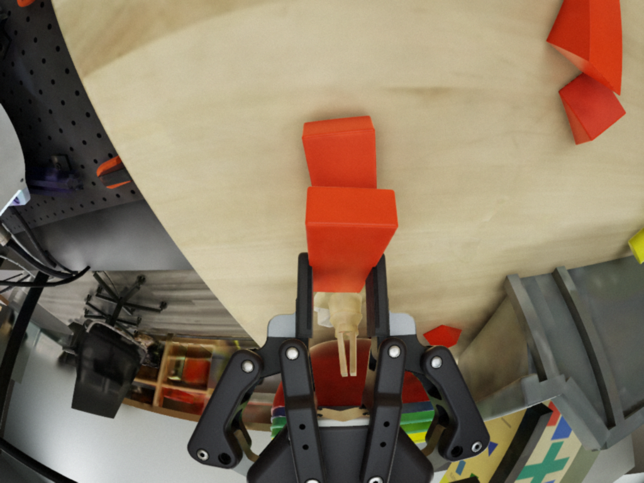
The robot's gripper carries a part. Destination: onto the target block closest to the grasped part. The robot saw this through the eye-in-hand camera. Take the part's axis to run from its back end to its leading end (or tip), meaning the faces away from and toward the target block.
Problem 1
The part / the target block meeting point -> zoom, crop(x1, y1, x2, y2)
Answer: crop(200, 60, 520, 380)
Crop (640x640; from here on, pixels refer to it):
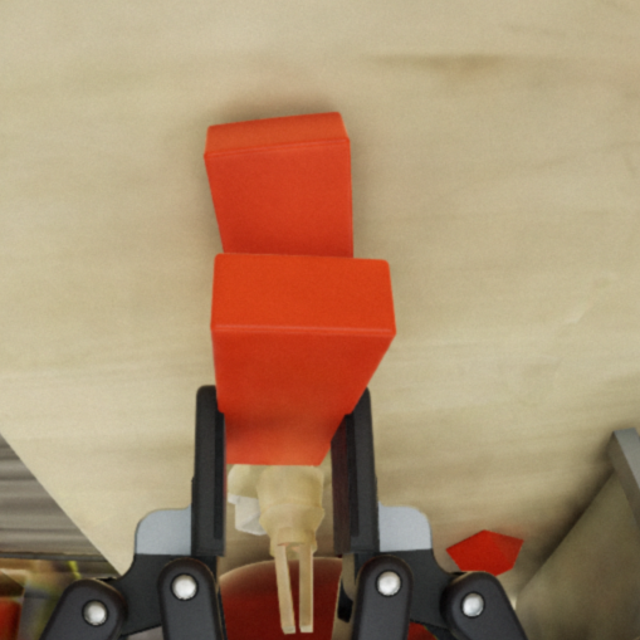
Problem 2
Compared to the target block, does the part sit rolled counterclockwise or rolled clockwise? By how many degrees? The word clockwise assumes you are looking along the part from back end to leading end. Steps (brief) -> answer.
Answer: Across its leading end, its midline runs from (220, 359) to (345, 363)
Matched to the target block, that would run from (221, 363) to (346, 359)
So it's rolled about 9° clockwise
=> clockwise, 9 deg
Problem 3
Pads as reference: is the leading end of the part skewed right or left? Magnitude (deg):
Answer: right, 1 deg
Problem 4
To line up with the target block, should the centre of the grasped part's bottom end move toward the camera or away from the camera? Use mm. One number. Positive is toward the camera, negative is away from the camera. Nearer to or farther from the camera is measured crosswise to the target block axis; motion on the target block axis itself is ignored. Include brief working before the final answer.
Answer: Leading end at (283, 361), target block at (295, 307)
Gap along the axis ≈ 13.5 mm
Pushed straight on, it lands at (281, 320)
Its miss has a component of 11.7 px away from the camera
Scale that way ≈ 2.9 px/mm
Offset = 11.7 / 2.9 = 4.0 mm
=> 4.0
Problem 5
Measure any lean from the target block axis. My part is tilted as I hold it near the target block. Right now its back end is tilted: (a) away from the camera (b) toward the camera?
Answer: a
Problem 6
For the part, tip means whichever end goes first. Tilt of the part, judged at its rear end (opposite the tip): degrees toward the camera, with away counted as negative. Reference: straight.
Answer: -17°
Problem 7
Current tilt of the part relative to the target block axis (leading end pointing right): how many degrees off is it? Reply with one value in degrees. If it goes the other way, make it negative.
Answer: 3
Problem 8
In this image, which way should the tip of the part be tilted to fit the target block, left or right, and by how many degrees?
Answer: Left, 3 degrees
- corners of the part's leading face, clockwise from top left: (214, 250), (389, 257), (320, 420), (224, 418)
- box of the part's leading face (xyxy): [214, 250, 389, 420]
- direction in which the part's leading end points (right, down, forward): [0.02, -0.92, 0.40]
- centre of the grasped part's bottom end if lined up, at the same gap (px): (298, 348)
